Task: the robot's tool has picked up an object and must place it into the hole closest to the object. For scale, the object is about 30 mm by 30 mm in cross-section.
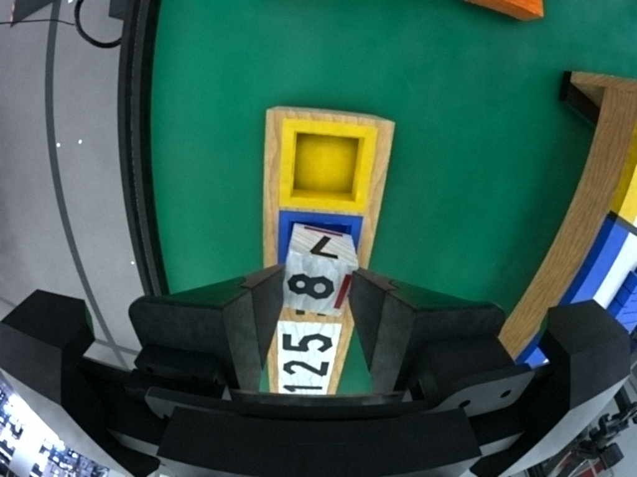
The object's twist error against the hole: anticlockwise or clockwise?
The twist error is clockwise.
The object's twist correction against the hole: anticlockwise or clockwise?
The twist correction is anticlockwise.
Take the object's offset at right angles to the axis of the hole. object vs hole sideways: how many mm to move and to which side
0.8 mm, right
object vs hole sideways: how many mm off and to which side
0.8 mm, left
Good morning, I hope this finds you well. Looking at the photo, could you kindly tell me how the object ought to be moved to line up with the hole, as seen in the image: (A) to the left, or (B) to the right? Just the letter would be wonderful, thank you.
B
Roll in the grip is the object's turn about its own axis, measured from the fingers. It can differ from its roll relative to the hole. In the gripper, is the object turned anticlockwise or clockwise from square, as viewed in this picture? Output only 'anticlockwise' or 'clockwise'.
clockwise
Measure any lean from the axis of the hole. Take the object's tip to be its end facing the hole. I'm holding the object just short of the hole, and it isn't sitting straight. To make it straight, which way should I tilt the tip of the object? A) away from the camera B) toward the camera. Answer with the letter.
B
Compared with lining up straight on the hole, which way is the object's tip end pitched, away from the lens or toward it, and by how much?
Away from the lens, 2.6°
